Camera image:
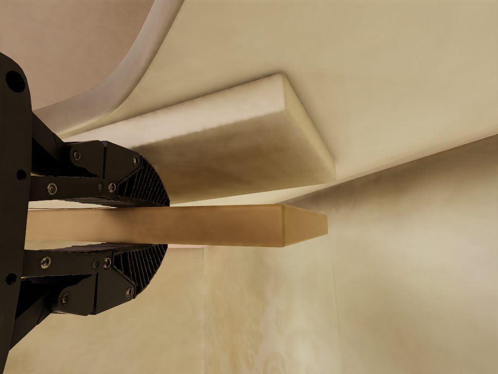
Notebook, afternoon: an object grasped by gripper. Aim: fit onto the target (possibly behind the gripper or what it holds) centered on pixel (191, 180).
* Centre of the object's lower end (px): (180, 212)
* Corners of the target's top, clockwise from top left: (11, 177), (286, 108), (337, 182), (155, 207)
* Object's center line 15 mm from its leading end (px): (179, 232)
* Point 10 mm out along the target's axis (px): (190, 191)
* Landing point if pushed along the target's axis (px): (181, 177)
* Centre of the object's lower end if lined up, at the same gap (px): (190, 214)

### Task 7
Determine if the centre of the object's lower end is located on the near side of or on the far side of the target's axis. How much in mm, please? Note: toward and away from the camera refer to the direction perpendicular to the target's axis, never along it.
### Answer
Unclear from this view: somewhere between 17.0 mm to the near side and 4.0 mm to the near side. I'd look again from closer, or from another side.

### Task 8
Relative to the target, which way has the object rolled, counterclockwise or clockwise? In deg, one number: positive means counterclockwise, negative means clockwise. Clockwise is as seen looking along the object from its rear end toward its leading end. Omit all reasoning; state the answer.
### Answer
-3

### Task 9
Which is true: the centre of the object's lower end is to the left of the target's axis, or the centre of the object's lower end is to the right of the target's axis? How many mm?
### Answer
Left, 8.0 mm

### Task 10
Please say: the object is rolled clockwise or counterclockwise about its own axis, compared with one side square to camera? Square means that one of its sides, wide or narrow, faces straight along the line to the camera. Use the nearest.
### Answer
Counterclockwise

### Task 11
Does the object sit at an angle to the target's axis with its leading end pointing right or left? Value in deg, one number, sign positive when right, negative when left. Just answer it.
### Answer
1

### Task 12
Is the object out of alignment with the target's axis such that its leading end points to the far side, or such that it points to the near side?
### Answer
Near side

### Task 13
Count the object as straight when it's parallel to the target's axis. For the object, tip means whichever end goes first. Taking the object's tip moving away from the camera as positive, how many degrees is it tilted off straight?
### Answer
-7°
